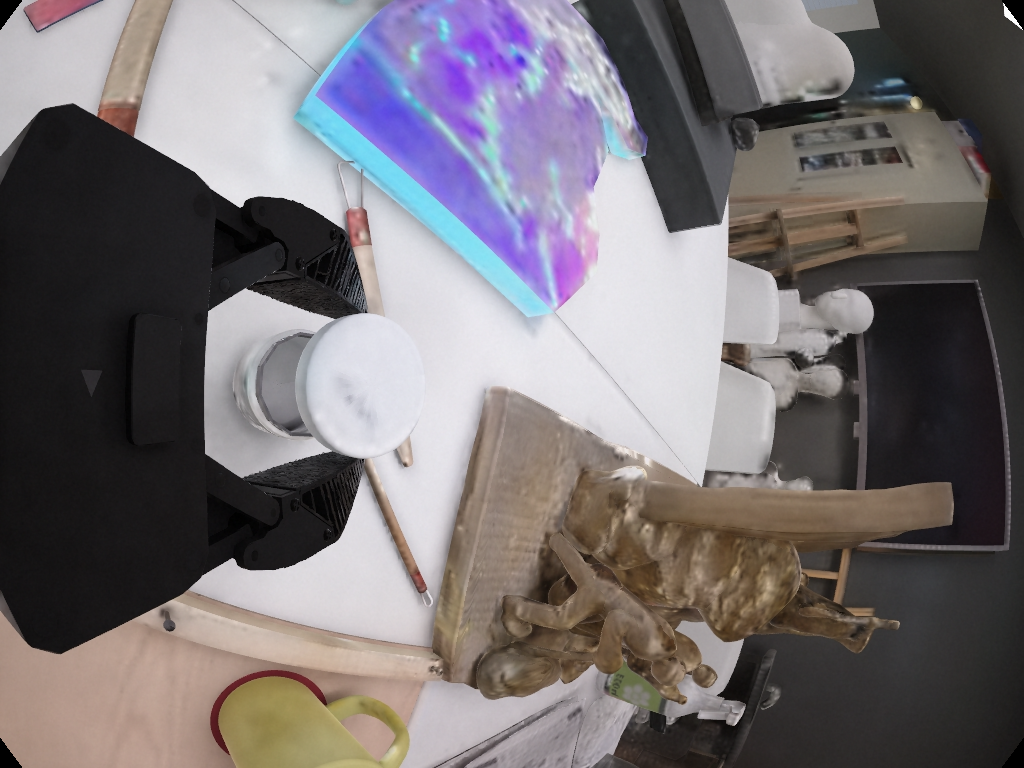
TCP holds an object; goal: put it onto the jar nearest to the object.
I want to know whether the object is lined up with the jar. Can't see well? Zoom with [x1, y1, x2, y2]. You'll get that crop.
[180, 270, 440, 530]
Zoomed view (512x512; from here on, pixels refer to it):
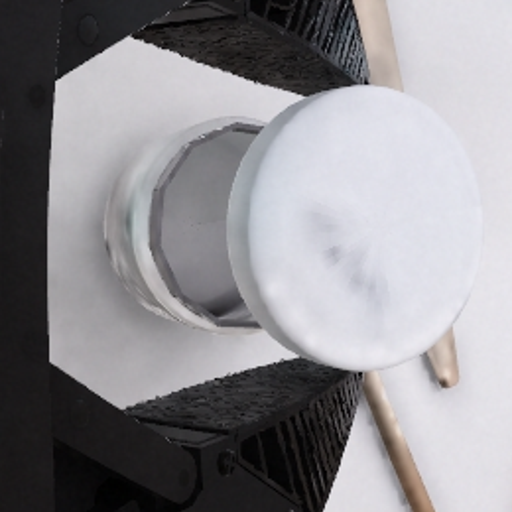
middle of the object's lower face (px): [351, 228]
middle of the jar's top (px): [251, 226]
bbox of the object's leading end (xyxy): [226, 89, 458, 366]
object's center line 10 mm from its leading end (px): [377, 228]
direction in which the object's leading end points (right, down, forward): [-0.79, -0.01, 0.62]
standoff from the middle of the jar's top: 43.8 mm
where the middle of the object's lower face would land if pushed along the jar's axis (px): [274, 228]
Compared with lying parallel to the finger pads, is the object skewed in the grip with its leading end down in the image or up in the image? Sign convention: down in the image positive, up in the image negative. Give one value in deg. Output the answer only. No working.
0
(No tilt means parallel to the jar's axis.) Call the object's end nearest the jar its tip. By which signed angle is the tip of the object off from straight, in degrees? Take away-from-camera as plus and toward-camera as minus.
-4°
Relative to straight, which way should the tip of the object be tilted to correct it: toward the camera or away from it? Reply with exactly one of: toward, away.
away
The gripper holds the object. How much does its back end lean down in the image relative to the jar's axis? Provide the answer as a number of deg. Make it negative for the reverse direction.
1
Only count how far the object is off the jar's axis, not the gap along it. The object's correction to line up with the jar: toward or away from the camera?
Toward
